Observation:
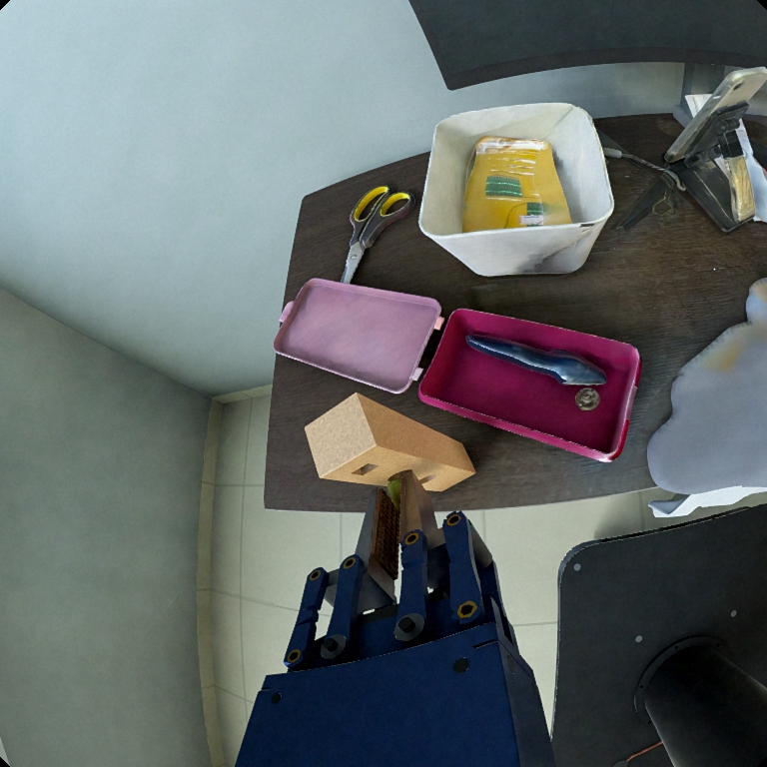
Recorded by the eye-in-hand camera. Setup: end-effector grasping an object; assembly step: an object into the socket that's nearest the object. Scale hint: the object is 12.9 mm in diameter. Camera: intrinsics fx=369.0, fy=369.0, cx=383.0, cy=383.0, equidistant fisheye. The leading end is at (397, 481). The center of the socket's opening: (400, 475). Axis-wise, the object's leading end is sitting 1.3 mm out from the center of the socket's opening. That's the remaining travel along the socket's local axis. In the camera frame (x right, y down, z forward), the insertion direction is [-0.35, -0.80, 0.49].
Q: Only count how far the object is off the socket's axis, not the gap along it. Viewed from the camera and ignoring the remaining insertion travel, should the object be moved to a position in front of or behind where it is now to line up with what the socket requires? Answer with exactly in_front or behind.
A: in_front

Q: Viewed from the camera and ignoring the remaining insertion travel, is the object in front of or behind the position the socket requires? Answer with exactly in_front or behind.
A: behind

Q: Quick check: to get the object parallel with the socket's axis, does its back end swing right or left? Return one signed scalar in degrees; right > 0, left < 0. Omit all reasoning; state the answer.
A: 1

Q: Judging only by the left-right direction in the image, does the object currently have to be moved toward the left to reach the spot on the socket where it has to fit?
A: No
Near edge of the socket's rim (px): (398, 472)
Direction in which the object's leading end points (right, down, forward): [-0.34, -0.80, 0.50]
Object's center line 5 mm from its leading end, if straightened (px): (400, 489)
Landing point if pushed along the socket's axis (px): (396, 479)
